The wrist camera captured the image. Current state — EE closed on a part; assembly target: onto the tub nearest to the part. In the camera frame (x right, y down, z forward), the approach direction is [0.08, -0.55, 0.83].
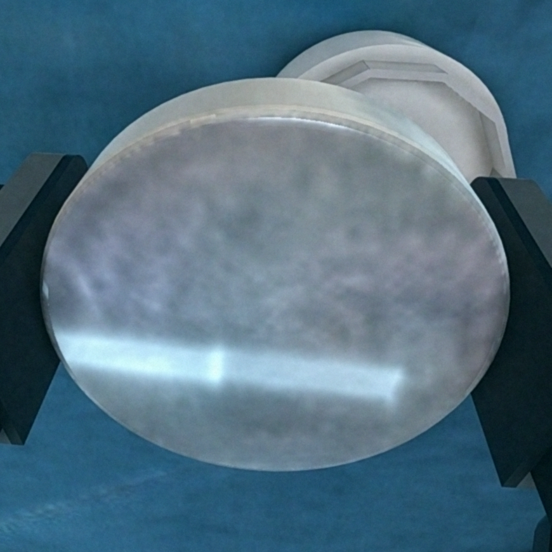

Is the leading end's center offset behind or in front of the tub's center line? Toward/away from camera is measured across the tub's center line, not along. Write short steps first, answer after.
Leading end at (266, 284), tub at (378, 204)
Gap along the axis ≈ 34.5 mm
Pushed straight on, it lands at (268, 192)
Its miss has a component of 36.5 px toward the viewer
Scale that way ≈ 4.55 px/mm
Offset = 36.5 / 4.55 = 8.0 mm
Answer: In front
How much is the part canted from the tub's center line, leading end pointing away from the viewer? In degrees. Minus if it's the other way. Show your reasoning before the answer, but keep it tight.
If it were straight, the part would be seen about 33° from end-on
It's seen about 36° from end-on
Its tail end leans 36 - 33 = 3° away from the viewer, so its leading end points toward the viewer
Answer: -3
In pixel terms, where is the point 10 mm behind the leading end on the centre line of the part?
(264, 329)
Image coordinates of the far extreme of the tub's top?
(392, 307)
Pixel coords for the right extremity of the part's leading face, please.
(479, 244)
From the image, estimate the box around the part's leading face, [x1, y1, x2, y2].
[69, 73, 479, 413]
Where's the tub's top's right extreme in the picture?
(517, 173)
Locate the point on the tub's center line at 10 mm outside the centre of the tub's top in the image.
(387, 226)
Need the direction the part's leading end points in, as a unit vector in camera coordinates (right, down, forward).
[0.08, -0.61, 0.79]
